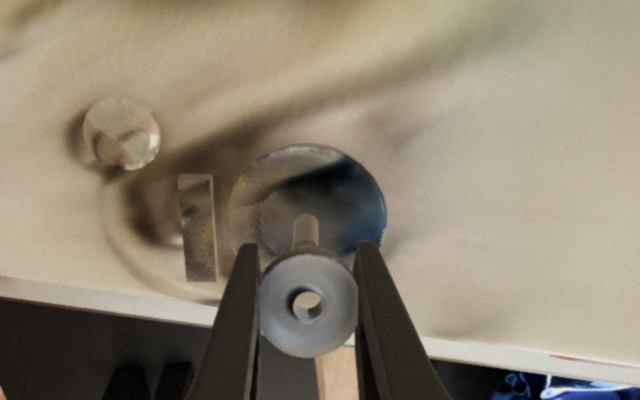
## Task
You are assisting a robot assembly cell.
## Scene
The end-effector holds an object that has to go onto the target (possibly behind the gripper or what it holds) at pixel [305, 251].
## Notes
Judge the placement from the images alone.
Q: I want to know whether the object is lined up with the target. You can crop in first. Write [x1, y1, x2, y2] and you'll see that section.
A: [230, 210, 410, 390]
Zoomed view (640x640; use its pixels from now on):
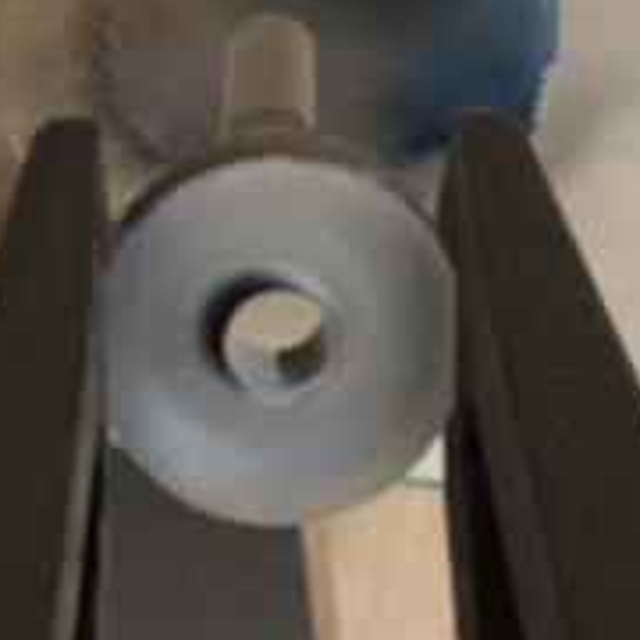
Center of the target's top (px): (267, 146)
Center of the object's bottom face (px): (274, 300)
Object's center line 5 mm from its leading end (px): (277, 325)
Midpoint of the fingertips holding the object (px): (275, 160)
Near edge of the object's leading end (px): (276, 127)
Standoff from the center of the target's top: 4.3 mm
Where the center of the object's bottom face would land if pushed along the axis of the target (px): (275, 259)
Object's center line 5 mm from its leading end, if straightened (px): (273, 350)
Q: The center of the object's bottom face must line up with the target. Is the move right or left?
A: Left
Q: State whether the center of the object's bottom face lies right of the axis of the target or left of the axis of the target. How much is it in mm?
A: 0.6 mm right
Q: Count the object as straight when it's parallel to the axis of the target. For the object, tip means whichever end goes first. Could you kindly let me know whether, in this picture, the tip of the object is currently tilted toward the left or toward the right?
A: The tip is tilted toward the left.
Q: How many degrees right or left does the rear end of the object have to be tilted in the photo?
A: 2° left.
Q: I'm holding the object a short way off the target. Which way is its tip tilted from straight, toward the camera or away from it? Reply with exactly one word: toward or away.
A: away
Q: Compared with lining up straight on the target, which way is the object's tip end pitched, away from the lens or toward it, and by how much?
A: Away from the lens, 18°
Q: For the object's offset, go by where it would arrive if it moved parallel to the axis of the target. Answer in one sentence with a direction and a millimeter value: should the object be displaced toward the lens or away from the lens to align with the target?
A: It should be displaced 8.0 mm toward the lens.
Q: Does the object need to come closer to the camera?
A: Yes.
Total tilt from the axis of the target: 18°
